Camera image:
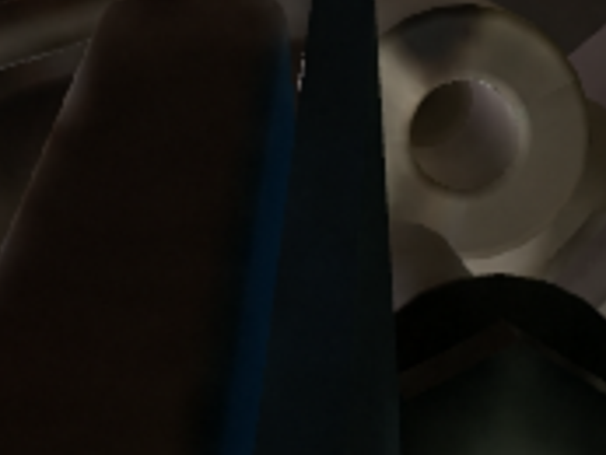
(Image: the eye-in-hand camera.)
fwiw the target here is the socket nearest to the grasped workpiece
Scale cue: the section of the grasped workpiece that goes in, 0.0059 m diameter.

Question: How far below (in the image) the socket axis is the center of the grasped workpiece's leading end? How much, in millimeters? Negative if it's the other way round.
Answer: 3

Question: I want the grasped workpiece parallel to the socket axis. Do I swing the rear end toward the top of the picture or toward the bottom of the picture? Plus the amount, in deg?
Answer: 0°

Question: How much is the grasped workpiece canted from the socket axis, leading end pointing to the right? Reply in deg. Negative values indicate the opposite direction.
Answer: 0

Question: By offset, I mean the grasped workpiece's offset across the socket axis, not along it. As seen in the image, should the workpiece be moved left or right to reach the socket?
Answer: Right

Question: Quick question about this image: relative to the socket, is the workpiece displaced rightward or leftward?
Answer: It's displaced leftward.

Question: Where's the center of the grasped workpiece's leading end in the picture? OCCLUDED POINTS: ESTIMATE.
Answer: (400, 279)

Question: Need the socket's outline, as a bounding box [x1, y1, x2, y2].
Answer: [410, 79, 520, 190]

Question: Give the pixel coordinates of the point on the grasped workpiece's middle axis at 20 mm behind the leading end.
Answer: (448, 359)

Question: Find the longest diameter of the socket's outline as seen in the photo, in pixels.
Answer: 111

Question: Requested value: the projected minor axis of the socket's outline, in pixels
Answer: 109

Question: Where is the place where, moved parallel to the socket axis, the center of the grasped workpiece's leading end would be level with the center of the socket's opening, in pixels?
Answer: (352, 198)
